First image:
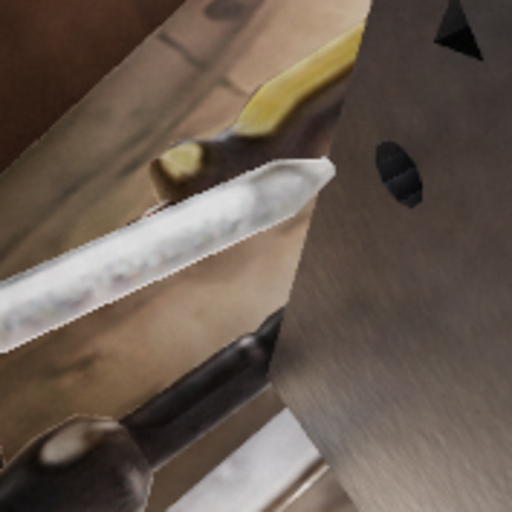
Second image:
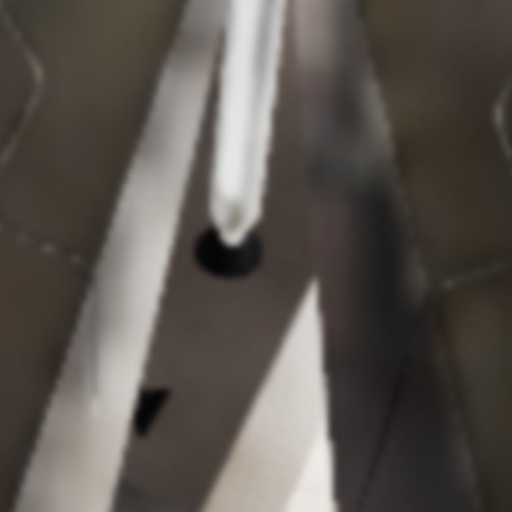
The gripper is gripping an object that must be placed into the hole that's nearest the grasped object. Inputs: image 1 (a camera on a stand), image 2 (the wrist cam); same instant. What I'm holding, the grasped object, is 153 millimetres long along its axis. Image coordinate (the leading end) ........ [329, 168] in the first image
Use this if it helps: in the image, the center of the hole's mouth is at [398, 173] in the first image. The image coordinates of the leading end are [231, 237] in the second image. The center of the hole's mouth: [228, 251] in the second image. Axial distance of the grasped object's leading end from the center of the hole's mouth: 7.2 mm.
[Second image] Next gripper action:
Tilt the object's back end 5° away from the viewer, pivoting on its leading end. Shift the object 4.6 mm away from the viewer. Then slide it straight in.
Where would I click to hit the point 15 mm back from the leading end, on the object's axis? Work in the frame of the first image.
[167, 239]
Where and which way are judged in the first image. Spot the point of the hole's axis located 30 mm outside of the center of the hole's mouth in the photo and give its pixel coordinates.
[92, 339]
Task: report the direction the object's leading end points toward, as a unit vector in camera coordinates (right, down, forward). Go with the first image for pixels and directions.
[0.84, -0.41, 0.35]
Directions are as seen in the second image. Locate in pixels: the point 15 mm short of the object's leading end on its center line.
[246, 124]
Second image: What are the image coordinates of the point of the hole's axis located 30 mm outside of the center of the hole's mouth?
[258, 5]
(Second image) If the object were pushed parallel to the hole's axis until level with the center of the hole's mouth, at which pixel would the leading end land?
[224, 292]
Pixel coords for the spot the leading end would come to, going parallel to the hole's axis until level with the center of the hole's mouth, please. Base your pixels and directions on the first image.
[399, 131]
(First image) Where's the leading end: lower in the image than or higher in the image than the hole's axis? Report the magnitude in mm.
Higher, 3.1 mm
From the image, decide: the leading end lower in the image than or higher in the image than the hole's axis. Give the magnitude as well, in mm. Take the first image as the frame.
Higher, 3.1 mm
